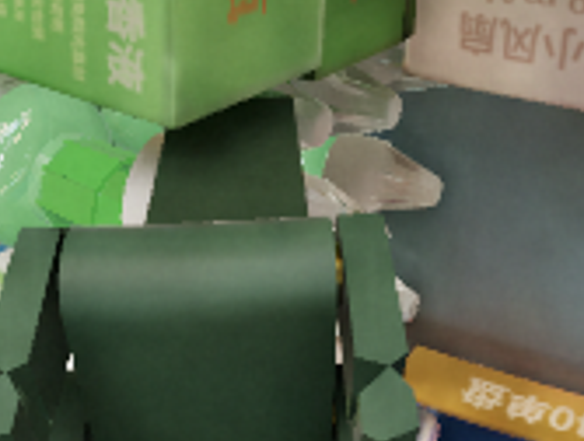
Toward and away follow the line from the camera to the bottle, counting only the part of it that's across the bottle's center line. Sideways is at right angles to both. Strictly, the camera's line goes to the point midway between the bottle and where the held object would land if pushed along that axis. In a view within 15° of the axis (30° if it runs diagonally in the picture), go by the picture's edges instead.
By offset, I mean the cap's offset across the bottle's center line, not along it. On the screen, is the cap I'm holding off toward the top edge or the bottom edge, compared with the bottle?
top
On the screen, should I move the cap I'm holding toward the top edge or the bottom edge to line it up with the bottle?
bottom
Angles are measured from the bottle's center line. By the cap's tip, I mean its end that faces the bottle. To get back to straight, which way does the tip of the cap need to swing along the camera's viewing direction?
Away from the camera
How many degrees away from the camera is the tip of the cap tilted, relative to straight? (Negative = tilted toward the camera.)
-9°
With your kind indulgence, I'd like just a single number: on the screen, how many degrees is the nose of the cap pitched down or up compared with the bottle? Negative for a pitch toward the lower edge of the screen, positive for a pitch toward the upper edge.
-9°
